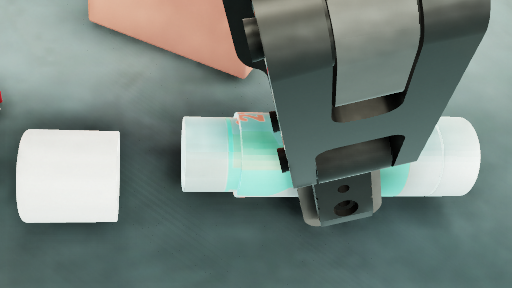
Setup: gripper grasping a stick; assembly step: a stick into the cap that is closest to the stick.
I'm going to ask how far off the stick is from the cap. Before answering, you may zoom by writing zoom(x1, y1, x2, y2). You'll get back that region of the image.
zoom(60, 28, 320, 288)
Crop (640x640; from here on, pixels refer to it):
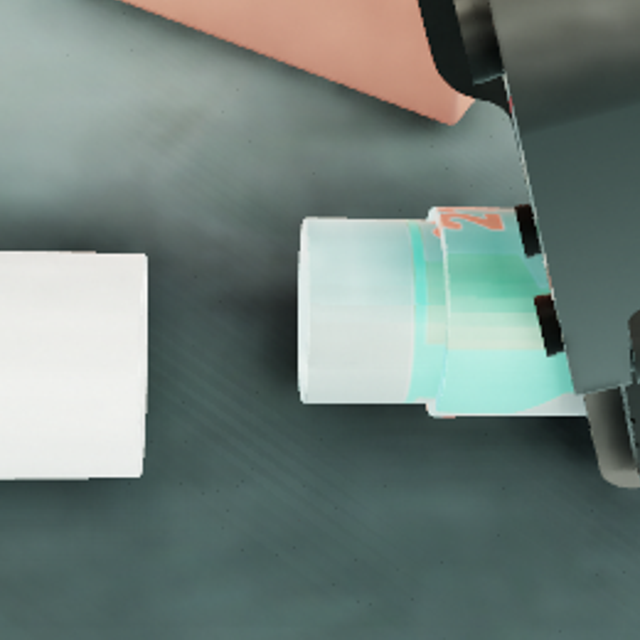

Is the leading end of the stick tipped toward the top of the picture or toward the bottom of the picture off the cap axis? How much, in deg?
0°

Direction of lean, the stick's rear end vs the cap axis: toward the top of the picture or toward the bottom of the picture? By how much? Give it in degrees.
0°

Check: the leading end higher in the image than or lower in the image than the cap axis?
higher

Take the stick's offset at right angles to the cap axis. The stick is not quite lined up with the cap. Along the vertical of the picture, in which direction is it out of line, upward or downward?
Upward

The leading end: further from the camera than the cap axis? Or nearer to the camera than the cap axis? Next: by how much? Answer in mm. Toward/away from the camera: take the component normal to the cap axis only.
Can't tell exactly from this view: probably between 7 mm nearer and 20 mm further. I'd look again from closer, or from another side.

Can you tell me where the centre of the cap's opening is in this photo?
(143, 365)

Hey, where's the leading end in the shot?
(302, 310)

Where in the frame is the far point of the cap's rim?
(146, 363)

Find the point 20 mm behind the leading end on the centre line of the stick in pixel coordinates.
(473, 311)

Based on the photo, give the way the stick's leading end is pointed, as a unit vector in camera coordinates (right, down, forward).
[-0.98, -0.01, -0.18]

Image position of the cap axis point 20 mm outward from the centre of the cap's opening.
(325, 366)

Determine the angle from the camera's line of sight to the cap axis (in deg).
88°

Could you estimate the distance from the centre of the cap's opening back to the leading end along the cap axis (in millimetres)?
18 mm

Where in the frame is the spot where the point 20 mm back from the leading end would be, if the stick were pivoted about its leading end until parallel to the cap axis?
(472, 313)

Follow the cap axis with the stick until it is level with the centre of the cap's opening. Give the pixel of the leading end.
(145, 307)
